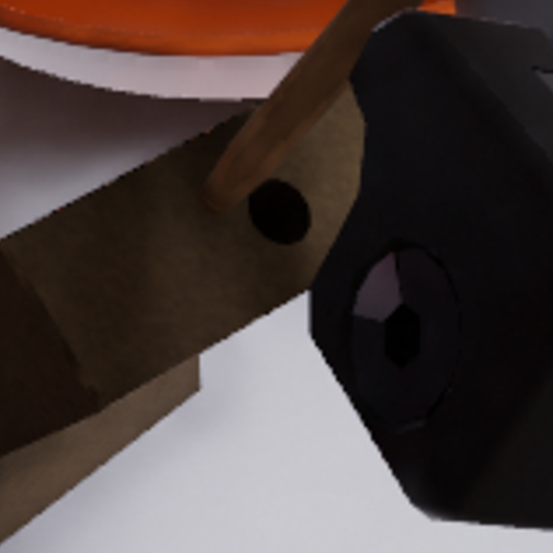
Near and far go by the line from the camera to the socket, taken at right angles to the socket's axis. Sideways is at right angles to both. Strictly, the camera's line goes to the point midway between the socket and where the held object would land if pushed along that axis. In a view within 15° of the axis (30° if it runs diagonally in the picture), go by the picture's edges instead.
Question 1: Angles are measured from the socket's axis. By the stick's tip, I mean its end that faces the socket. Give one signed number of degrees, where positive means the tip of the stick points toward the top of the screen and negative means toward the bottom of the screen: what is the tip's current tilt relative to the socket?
-14
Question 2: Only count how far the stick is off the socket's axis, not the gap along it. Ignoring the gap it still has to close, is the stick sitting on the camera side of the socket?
Yes
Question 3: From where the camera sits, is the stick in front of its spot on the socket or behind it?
in front
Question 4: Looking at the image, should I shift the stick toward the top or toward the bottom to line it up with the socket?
Shift it toward the bottom of the image.
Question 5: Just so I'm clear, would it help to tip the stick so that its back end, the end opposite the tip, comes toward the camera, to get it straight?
Yes
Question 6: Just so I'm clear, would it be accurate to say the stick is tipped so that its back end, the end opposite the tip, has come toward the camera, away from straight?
No
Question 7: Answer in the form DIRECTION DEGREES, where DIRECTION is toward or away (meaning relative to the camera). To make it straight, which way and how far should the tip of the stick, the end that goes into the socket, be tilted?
away 8
